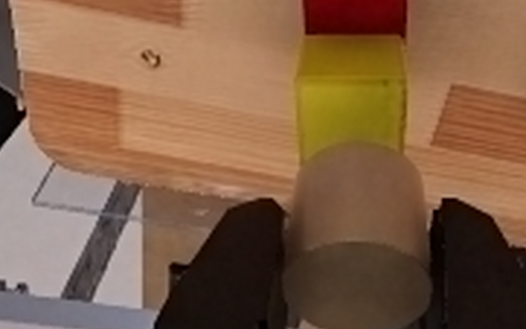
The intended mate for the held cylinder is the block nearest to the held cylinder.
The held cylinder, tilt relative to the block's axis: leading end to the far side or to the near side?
near side
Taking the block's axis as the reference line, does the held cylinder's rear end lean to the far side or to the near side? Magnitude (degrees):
4 degrees to the far side
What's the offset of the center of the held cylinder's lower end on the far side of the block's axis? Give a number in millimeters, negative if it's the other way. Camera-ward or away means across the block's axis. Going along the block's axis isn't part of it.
-4
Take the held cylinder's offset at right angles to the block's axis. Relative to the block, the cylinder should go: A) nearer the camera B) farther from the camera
B
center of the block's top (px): [350, 130]
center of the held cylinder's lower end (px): [358, 192]
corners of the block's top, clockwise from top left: [292, 81], [407, 80], [402, 175], [300, 175]
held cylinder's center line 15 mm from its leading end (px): [357, 240]
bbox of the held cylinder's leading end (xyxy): [293, 139, 424, 238]
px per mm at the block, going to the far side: 3.3
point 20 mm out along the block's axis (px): [349, 174]
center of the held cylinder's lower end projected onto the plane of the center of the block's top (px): [359, 117]
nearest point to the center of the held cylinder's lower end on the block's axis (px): [348, 206]
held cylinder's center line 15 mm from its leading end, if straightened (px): [358, 236]
